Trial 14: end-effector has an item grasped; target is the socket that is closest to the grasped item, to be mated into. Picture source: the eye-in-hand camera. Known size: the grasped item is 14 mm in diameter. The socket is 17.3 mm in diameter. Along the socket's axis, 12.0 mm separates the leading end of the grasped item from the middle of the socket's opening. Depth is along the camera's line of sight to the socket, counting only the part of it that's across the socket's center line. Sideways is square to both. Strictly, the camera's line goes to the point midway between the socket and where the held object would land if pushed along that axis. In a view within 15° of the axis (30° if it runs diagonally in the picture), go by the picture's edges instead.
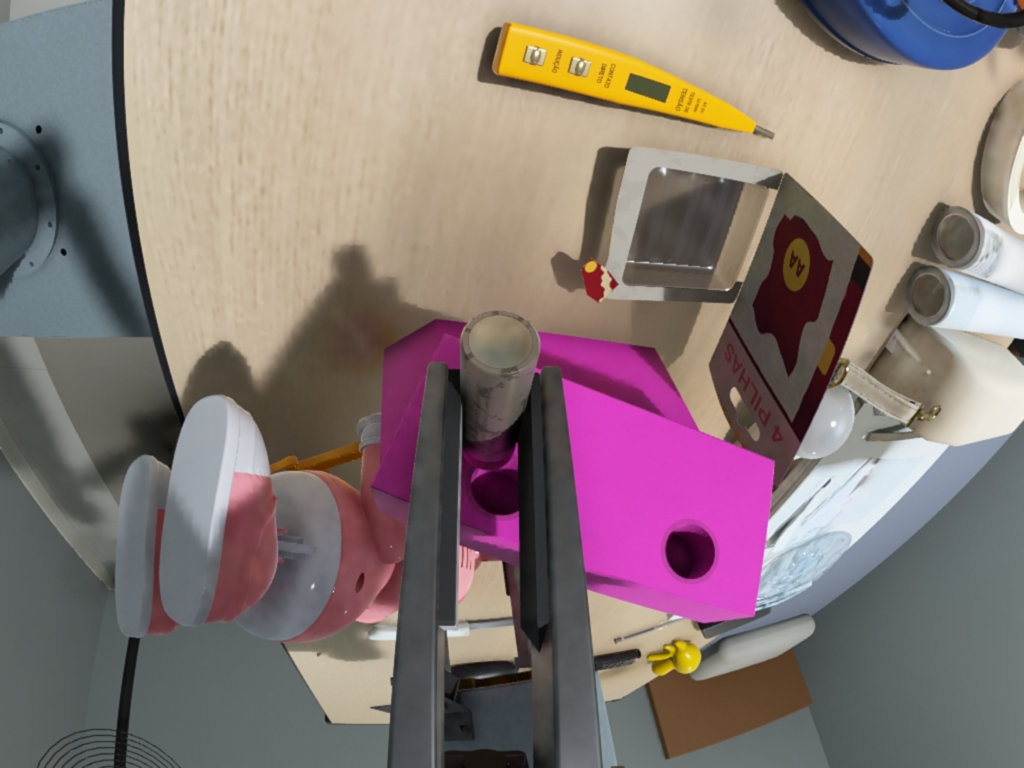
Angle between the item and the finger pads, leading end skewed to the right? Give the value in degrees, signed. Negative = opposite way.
0.0
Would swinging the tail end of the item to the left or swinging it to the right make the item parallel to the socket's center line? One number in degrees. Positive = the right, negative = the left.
4.2
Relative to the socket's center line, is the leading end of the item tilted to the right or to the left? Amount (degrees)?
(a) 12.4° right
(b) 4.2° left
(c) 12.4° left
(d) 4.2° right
d
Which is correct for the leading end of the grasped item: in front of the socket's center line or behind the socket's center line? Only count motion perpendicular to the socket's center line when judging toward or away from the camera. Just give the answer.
Behind
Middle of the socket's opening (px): (501, 485)
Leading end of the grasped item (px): (487, 447)
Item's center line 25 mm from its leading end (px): (492, 405)
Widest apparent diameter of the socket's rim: 62 px
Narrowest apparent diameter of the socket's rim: 58 px
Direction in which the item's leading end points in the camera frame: [-0.09, 0.48, 0.87]
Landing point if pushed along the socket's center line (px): (482, 462)
